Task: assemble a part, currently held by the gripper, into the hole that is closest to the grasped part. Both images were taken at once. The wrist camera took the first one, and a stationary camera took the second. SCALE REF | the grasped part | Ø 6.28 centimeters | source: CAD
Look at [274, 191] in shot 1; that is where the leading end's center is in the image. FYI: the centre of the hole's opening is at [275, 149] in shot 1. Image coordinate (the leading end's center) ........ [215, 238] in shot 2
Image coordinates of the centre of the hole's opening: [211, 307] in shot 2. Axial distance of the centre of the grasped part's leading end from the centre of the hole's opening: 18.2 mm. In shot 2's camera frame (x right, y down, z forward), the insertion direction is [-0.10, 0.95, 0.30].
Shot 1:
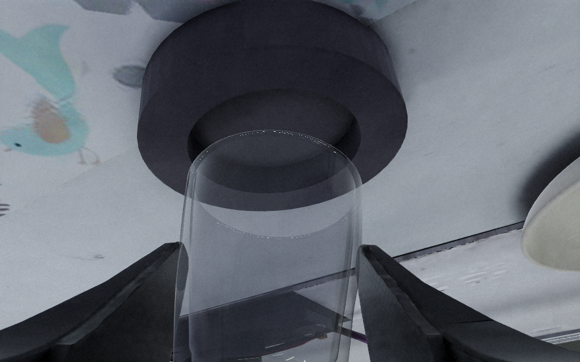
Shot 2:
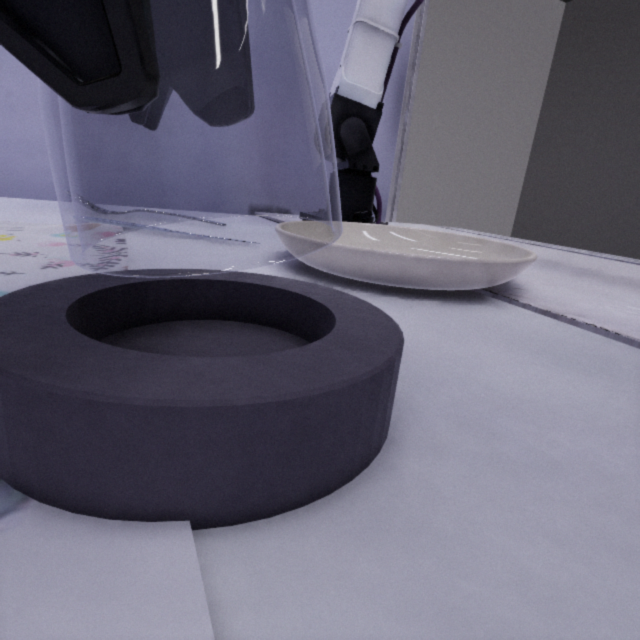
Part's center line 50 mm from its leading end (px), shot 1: [265, 324]

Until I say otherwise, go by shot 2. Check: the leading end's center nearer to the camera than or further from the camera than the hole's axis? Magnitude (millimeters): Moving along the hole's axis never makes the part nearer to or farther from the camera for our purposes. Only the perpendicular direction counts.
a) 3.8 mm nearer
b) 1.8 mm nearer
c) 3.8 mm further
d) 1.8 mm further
b

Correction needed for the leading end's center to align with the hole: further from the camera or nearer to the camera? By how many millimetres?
Further, 1.8 mm

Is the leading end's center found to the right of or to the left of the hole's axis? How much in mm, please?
Right, 0.4 mm

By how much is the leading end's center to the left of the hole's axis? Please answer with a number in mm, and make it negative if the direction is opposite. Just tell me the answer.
-0.4
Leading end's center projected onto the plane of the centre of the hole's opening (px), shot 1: [271, 150]
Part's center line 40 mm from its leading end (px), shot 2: [186, 47]

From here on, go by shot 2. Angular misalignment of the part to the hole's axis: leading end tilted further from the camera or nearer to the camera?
Further

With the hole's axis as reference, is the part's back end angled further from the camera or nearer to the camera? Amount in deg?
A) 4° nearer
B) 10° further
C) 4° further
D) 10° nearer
A
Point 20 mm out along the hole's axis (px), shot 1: [279, 194]

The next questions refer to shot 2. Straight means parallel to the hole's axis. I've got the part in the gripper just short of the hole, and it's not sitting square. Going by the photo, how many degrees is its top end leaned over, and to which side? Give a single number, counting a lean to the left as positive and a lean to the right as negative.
10°

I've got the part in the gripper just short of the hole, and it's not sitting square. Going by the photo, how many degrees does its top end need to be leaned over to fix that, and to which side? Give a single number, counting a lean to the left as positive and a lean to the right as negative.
-10°
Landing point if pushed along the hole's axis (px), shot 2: [213, 309]
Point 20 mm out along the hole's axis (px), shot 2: [213, 230]

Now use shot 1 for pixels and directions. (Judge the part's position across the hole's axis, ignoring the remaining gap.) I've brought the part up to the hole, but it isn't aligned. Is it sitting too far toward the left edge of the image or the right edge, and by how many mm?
The left edge, 1.6 mm

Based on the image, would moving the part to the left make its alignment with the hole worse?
Yes

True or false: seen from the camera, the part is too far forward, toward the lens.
False

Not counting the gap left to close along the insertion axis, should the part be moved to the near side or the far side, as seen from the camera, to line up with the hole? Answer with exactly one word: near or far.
near
